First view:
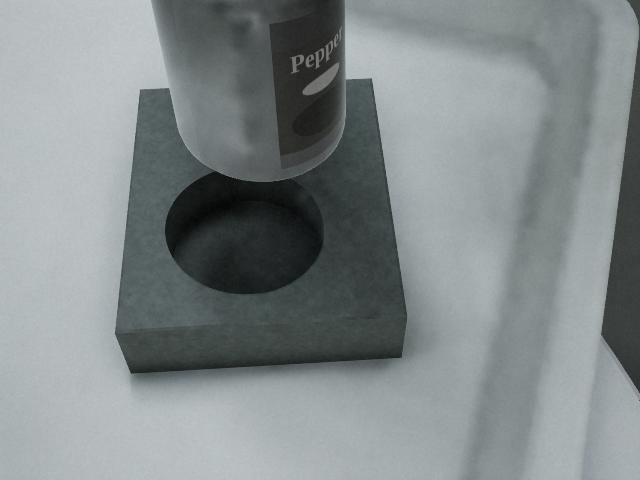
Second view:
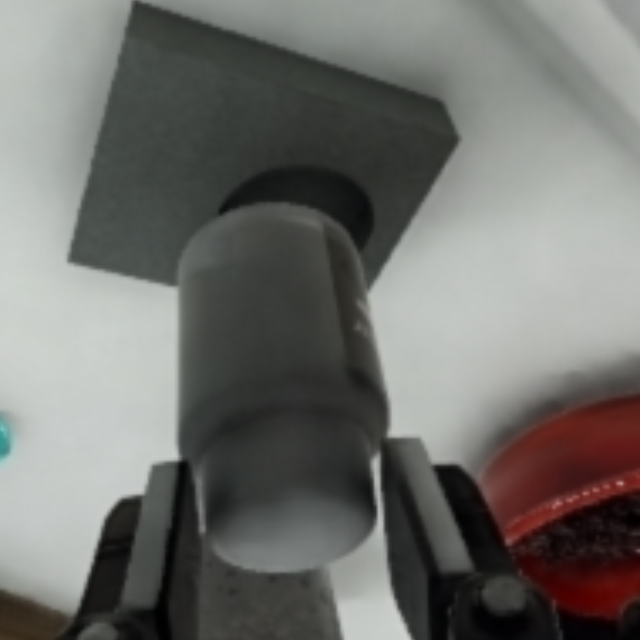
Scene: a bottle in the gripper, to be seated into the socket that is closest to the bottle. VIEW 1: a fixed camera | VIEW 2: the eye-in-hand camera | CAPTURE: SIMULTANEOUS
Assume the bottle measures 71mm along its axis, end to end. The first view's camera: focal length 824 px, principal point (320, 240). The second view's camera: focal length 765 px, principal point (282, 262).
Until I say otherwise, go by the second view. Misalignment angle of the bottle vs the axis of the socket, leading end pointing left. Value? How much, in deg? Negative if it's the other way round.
0.9

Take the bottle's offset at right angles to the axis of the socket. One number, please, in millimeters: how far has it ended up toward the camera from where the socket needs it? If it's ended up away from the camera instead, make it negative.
+11 mm

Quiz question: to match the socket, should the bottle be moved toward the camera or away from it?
Away from it

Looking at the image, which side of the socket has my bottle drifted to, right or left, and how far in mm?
Left, 8 mm

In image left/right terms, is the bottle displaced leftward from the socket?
Yes
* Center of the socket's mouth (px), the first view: (245, 226)
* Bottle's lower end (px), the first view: (261, 121)
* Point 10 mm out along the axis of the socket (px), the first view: (242, 203)
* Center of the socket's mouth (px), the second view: (294, 228)
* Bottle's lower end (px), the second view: (268, 266)
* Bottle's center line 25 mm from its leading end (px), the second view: (275, 340)
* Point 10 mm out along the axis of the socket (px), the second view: (297, 250)
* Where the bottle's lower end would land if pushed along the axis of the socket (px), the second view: (263, 199)
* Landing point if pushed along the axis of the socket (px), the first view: (267, 192)

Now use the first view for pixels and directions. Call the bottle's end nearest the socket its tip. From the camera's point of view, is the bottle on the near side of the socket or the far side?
The far side.
